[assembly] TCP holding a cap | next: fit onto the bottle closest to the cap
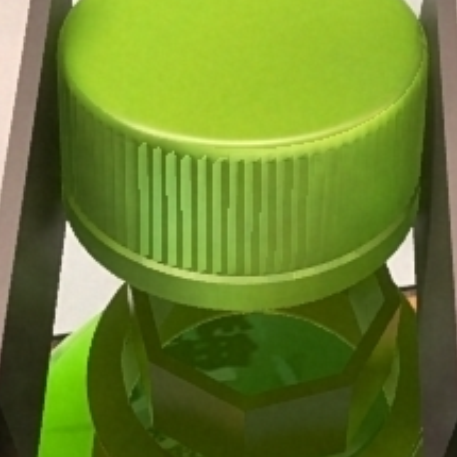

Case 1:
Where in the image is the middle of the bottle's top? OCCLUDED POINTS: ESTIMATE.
(263, 286)

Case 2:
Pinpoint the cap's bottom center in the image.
(241, 183)

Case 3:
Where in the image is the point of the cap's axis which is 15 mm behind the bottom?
(243, 38)

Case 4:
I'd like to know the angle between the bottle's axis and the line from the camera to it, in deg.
33 deg

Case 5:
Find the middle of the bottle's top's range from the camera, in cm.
13.5 cm

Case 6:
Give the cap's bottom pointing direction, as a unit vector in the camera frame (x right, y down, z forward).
[-0.02, 0.83, 0.56]

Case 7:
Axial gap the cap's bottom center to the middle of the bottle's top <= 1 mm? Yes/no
no

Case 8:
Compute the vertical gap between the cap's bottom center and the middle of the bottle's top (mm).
12.2 mm

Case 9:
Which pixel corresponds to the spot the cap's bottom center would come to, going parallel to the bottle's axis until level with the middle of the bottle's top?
(240, 264)

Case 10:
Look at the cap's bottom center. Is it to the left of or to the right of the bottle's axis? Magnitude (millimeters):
left, 2.1 mm

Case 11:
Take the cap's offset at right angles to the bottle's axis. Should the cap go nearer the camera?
Yes

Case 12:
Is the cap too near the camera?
No

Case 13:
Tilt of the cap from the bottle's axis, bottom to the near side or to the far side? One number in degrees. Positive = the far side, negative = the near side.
-12
